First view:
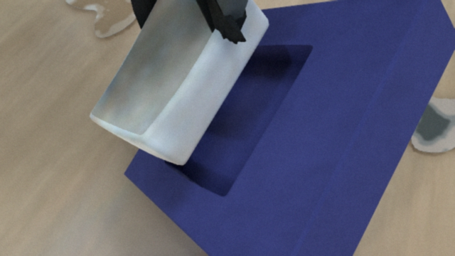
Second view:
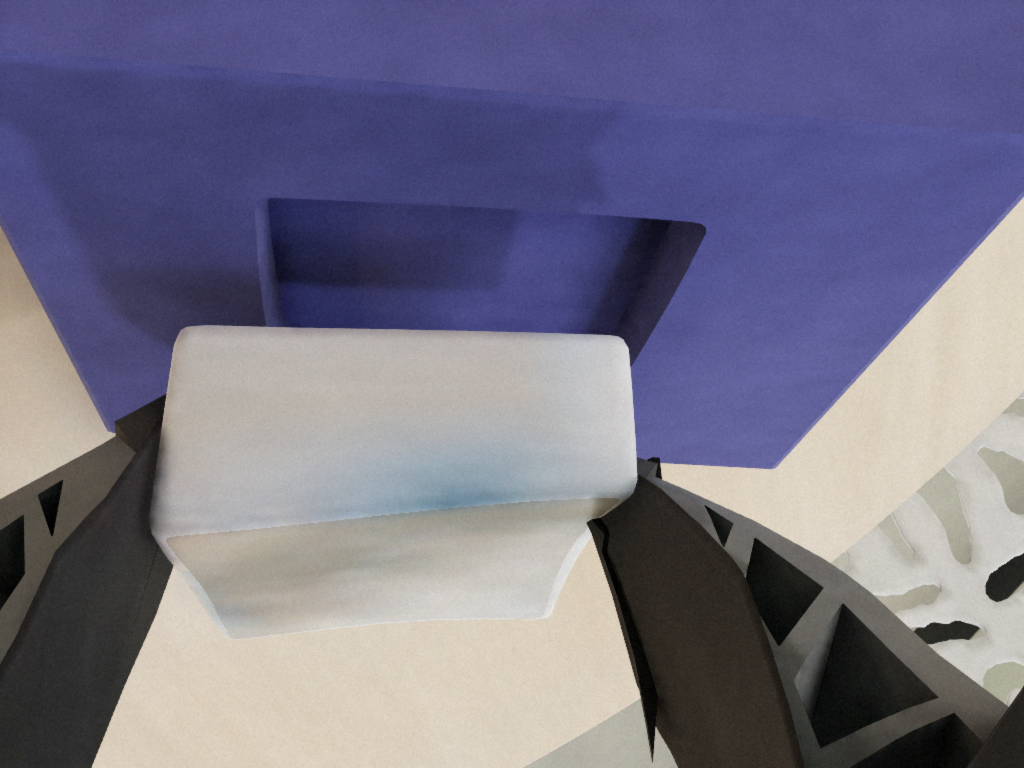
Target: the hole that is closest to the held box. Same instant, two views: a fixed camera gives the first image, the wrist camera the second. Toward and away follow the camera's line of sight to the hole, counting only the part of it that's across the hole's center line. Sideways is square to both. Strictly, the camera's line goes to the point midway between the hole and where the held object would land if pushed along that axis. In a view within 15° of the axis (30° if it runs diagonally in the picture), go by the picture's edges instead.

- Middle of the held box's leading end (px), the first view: [194, 88]
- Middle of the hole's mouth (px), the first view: [229, 110]
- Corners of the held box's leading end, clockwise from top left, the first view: [200, 28], [272, 22], [185, 174], [130, 141]
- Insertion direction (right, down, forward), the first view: [0.67, 0.47, 0.57]
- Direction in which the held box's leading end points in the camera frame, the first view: [0.66, 0.48, 0.58]
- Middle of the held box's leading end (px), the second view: [401, 428]
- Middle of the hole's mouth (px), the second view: [460, 330]
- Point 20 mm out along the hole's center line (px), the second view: [455, 465]
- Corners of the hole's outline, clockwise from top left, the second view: [244, 188], [710, 223], [608, 427], [279, 408]
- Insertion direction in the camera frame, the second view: [0.02, -0.92, 0.40]
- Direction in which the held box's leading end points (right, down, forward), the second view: [0.00, -0.91, 0.41]
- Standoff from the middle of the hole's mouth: 15.1 mm
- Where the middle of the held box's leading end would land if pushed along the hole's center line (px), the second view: [407, 326]
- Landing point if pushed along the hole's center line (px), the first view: [219, 107]
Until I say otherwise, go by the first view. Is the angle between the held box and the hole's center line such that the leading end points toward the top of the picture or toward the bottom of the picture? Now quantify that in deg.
1° down
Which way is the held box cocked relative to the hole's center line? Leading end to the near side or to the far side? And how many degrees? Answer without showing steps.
1° to the far side
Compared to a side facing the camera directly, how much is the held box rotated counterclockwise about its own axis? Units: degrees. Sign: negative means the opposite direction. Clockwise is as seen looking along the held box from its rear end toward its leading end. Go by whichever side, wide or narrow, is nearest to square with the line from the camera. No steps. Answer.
13
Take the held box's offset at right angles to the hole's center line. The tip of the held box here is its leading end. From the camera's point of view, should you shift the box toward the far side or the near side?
The near side
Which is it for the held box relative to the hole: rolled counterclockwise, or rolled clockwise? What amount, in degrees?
1° counterclockwise
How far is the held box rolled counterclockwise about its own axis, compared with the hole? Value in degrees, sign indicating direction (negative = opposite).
1
